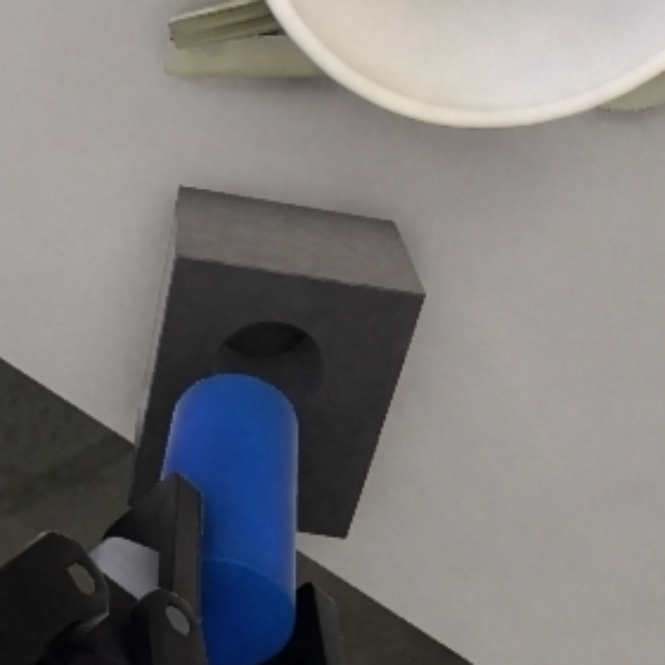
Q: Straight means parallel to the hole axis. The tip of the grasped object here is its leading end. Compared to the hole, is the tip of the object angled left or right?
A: Right.
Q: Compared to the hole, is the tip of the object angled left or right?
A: Right.
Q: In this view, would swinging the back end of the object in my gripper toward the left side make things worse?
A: Yes
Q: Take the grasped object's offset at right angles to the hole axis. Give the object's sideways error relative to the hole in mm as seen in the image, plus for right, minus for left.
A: -9.6 mm
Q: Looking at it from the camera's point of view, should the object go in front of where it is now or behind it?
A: behind
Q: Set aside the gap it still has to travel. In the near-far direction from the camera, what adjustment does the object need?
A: Move it farther from the camera.
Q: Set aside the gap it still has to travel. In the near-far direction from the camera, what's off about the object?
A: It's too near the camera.
